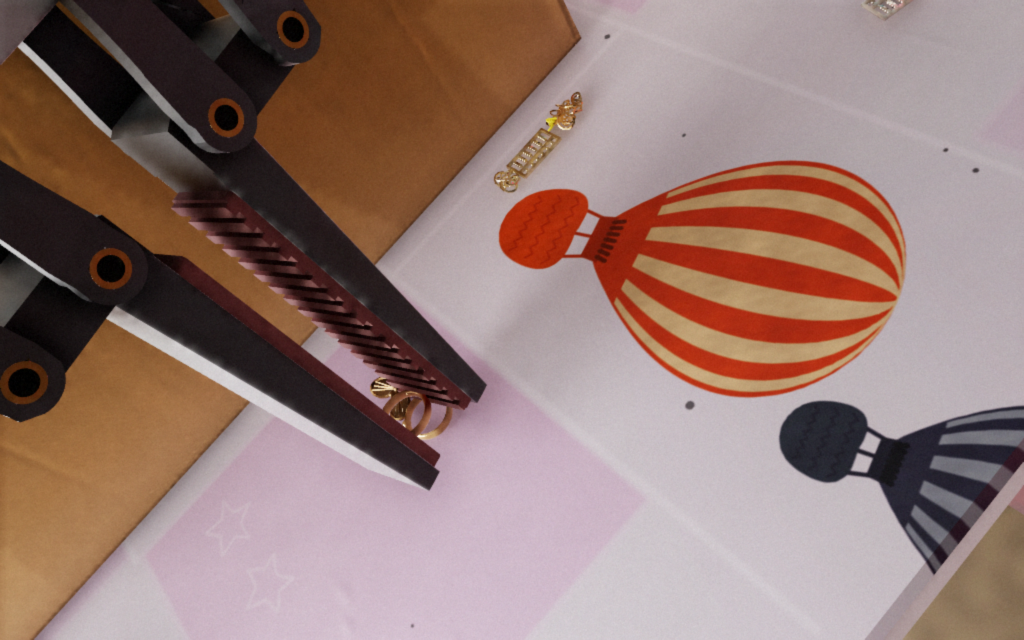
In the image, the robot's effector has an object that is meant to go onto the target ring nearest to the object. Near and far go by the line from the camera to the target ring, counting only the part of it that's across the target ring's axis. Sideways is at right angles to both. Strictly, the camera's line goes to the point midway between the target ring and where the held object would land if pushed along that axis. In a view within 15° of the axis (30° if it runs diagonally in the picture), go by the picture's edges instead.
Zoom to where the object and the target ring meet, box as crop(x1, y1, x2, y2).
crop(300, 350, 490, 540)
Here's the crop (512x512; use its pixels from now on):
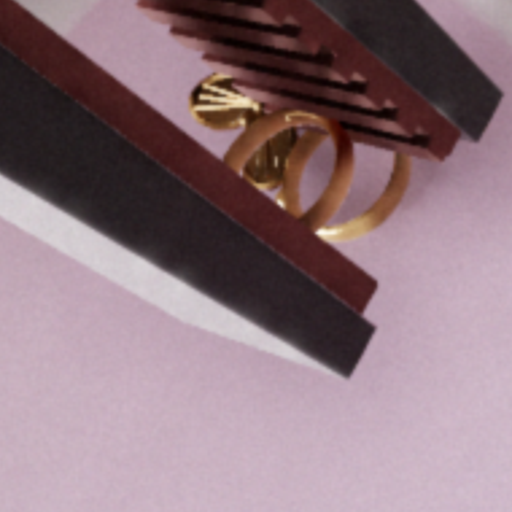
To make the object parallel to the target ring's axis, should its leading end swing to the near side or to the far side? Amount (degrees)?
far side, 2°
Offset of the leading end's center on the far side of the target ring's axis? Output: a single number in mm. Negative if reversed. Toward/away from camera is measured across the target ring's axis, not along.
-6
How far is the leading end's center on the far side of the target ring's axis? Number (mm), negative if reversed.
-6
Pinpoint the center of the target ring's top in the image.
(336, 171)
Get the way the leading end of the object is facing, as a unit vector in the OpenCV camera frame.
[0.41, 0.54, 0.74]
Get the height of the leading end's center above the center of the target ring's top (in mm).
11 mm
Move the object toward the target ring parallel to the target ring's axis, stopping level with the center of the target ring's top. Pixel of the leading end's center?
(357, 230)
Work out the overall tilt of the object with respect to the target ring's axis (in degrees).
4°
